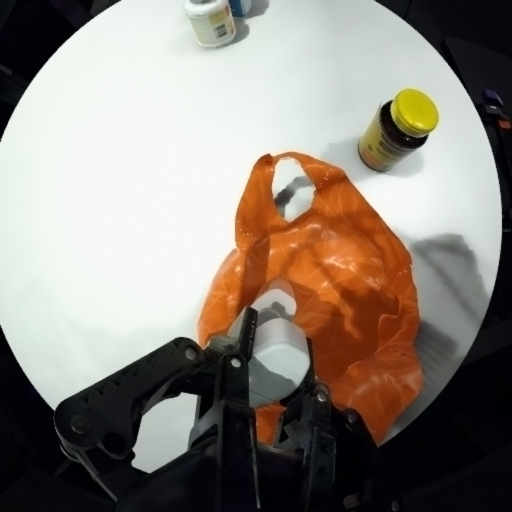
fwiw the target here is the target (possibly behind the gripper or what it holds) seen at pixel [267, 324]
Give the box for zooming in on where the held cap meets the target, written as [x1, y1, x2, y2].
[190, 280, 340, 430]
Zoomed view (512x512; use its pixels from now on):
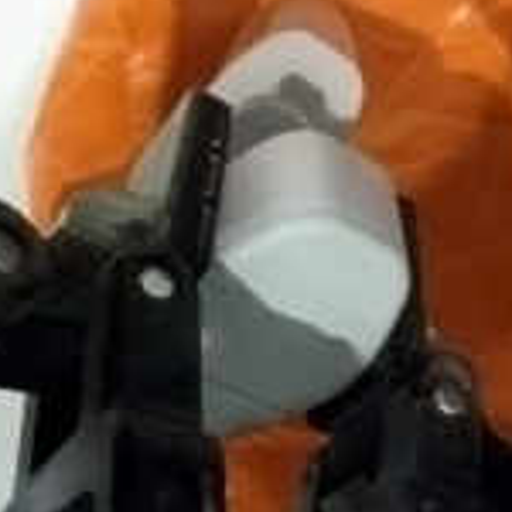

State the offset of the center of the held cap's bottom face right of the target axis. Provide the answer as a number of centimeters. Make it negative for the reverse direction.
0.28

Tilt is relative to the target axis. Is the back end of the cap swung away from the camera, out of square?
Yes

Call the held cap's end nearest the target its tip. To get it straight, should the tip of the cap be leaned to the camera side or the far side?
Lean it 17.7° to the far side.

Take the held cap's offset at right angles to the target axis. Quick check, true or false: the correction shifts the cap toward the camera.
True

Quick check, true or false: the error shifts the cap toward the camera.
False

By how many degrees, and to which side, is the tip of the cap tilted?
4.7° to the left

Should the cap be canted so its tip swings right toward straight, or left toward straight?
Right

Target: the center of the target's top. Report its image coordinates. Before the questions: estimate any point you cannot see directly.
(264,151)

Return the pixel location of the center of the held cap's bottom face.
(266,249)

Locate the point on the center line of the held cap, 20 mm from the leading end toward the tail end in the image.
(264,340)

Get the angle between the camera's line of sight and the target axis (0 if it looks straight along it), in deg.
15.9 degrees

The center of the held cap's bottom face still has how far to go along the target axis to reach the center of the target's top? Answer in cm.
3.68 cm

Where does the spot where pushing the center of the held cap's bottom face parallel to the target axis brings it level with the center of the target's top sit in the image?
(275,178)

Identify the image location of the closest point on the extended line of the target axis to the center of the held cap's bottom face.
(252,216)

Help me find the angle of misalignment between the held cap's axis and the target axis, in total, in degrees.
18.3 degrees
